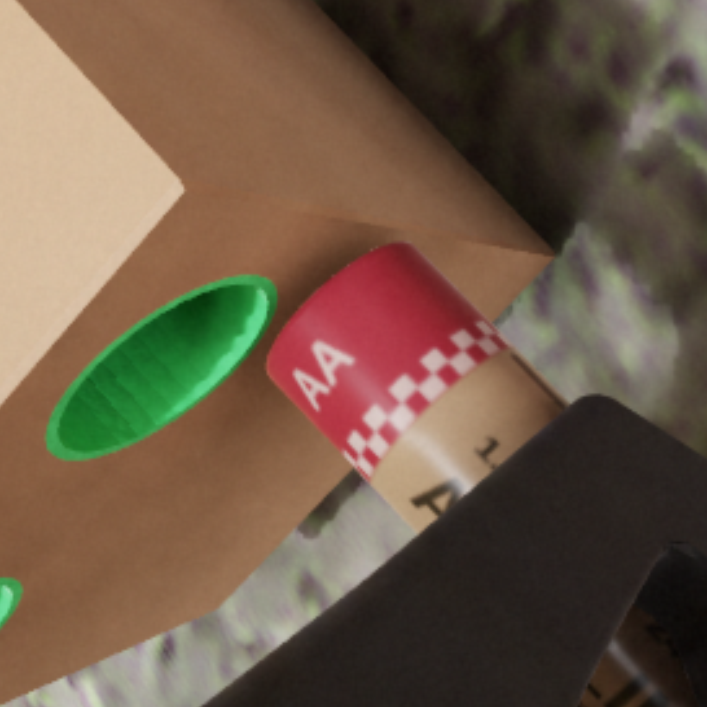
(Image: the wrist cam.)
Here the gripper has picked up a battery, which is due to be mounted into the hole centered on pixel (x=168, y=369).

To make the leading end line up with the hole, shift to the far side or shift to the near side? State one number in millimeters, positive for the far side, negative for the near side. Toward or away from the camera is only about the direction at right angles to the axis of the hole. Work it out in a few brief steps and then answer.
Leading end at (330, 297), hole at (168, 369)
Gap along the axis ≈ 1.4 mm
Pushed straight in, it lands at (318, 283)
Its miss has a component of 28.4 px to the far side
Scale that way ≈ 5.23 px/mm
Offset = 28.4 / 5.23 = 5.4 mm
Final answer: -5.4
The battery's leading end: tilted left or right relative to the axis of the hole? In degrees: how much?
1 deg left
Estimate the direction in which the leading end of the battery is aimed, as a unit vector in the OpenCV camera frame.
[-0.70, -0.71, 0.10]
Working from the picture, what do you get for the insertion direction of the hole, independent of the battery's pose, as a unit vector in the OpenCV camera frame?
[-0.69, -0.72, 0.12]
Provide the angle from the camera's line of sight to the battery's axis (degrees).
72
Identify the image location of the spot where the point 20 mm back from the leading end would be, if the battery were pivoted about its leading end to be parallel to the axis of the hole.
(515, 497)
